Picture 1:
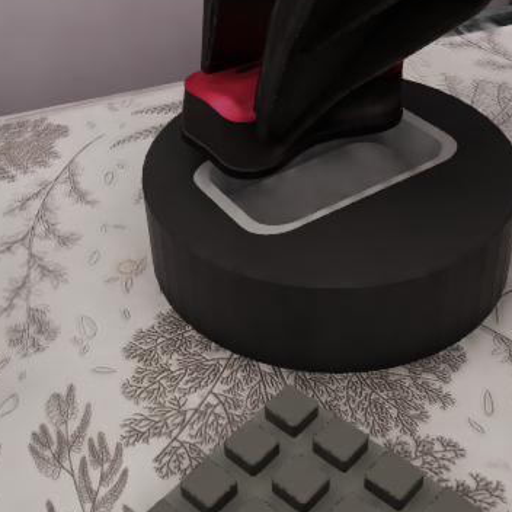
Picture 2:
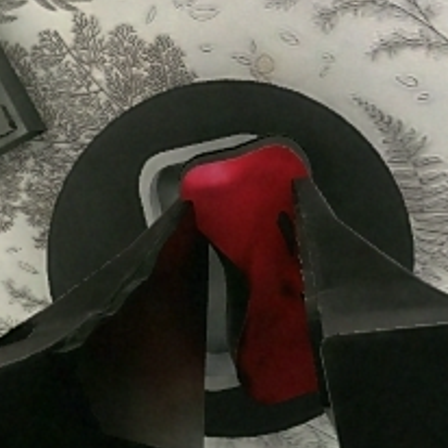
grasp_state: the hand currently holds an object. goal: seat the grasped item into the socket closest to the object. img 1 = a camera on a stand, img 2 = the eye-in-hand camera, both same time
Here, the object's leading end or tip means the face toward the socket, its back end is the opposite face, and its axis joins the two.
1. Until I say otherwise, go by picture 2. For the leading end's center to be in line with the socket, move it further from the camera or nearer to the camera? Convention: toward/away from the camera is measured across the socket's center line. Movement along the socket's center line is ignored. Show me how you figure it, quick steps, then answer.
Picture 2: leading end at [266, 252], socket at [229, 265]
Picture 1: leading end at [291, 126], socket at [324, 159]
Let g be the gap along the axis, d the offset away from picture 2's camera, and s the offset to the right in picture 2
s ≈ 12.8 mm
In picture 2 it looks -4.3 mm out along the axis: 0.3 g + 0.95 d - 0.12 s = -4.3
In picture 1 it looks 11.7 mm out along the axis: 0.82 g + 0.29 d + 0.49 s = 11.7
Solving: g = 8.6 mm, d = -5.6 mm
Answer: further

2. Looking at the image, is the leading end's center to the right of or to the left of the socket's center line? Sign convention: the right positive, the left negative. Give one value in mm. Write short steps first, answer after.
Leading end at [266, 252], socket at [229, 265]
Gap along the axis ≈ 8.6 mm
Pushed straight in, it lands at [264, 245]
Its miss has a component of 37.2 px to the right
Scale that way ≈ 2.91 px/mm
Offset = 37.2 / 2.91 = 12.8 mm
Answer: 12.8

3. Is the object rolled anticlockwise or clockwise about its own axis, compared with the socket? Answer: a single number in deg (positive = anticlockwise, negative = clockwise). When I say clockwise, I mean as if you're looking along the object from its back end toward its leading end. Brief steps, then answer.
Across its leading end, its midline runs from [204, 269] to [328, 235]
Matched to the socket, that would run from [203, 266] to [329, 239]
So it's rolled about 3° anticlockwise
Answer: 3
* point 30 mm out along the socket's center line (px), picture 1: [325, 84]
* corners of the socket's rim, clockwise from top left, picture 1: [196, 169], [371, 98], [455, 149], [268, 234]
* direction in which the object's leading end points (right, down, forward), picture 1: [0.01, 0.83, 0.56]
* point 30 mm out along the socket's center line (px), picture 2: [228, 297]
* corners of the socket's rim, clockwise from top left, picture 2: [141, 171], [266, 142], [314, 356], [193, 382]
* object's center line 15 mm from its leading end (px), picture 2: [269, 271]
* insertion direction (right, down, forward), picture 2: [0.02, -0.09, 1.00]
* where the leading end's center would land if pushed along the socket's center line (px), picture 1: [292, 146]
